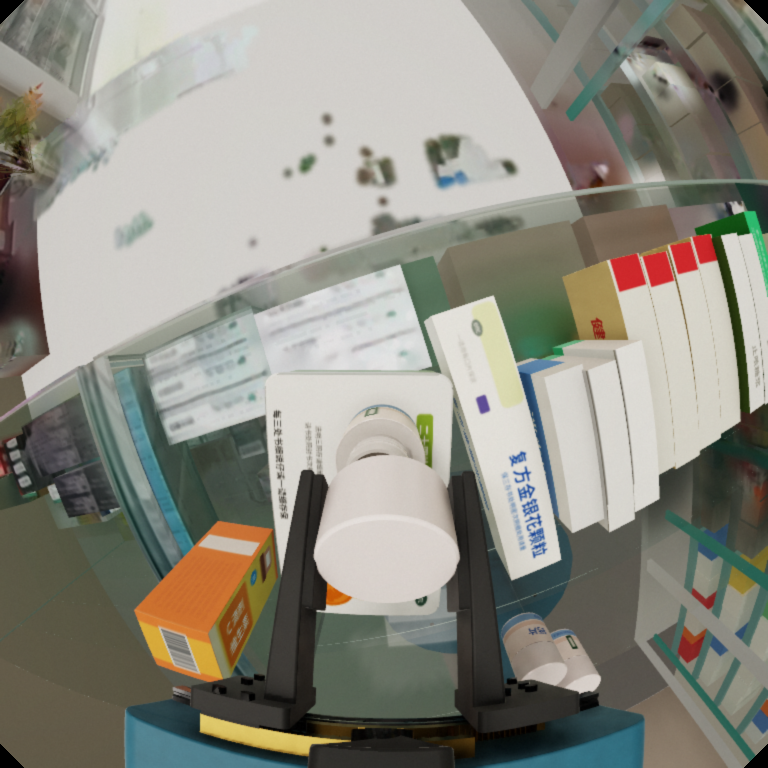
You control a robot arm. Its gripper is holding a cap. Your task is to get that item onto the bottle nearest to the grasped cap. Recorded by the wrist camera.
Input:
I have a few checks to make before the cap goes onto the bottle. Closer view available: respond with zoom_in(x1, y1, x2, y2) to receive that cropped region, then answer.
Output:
zoom_in(280, 400, 500, 620)
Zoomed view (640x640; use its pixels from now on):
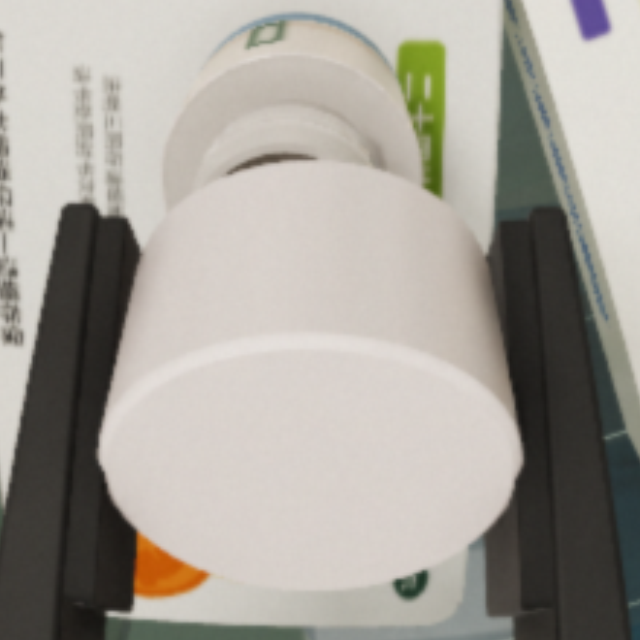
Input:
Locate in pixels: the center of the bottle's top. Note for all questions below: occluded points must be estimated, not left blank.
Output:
(285, 237)
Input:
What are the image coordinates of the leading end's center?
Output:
(313, 302)
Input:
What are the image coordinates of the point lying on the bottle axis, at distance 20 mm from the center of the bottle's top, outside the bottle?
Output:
(279, 300)
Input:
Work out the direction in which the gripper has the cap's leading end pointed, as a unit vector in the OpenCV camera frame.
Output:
[0.02, -0.40, 0.92]
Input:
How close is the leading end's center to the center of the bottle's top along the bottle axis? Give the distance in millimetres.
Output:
20.2 mm
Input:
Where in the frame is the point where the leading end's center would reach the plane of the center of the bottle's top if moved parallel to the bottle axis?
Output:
(314, 238)
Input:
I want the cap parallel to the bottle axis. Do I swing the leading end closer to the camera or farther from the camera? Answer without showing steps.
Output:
farther
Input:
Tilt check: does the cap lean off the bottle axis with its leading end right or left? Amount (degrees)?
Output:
left, 0.9°
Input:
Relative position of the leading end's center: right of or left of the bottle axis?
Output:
right
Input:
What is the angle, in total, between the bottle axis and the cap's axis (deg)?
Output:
17.6°
